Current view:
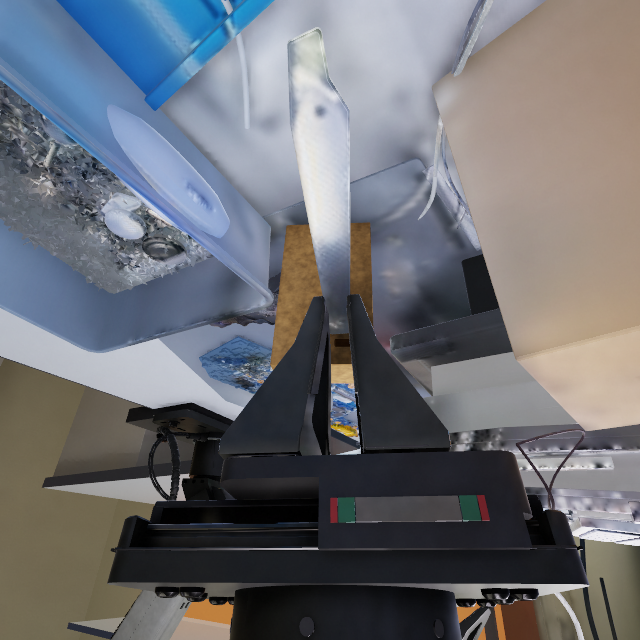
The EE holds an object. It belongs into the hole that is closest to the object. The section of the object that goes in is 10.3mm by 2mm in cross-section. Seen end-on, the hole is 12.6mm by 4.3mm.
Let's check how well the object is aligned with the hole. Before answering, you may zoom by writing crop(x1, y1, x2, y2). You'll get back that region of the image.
crop(270, 260, 380, 370)
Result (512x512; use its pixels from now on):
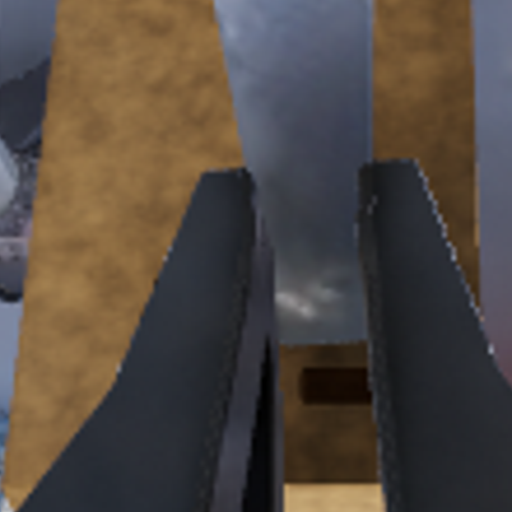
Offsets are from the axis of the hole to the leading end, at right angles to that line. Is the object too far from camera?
No
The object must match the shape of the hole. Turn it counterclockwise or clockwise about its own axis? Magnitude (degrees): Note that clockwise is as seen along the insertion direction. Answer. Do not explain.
clockwise, 3.6°
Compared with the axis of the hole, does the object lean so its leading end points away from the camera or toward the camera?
toward
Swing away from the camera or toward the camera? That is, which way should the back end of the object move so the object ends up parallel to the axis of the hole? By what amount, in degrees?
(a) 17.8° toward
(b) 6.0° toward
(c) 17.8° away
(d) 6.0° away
b
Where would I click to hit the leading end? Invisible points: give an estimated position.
(326, 338)
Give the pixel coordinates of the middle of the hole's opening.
(359, 385)
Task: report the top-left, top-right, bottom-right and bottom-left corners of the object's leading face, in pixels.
(277, 332), (374, 327), (375, 343), (278, 349)
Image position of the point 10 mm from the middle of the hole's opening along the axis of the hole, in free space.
(356, 338)
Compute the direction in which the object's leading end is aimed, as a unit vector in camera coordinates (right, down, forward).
[0.09, 0.60, 0.79]
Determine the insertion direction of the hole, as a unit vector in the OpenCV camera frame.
[0.09, 0.52, 0.85]
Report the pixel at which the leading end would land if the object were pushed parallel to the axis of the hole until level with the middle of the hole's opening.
(332, 402)
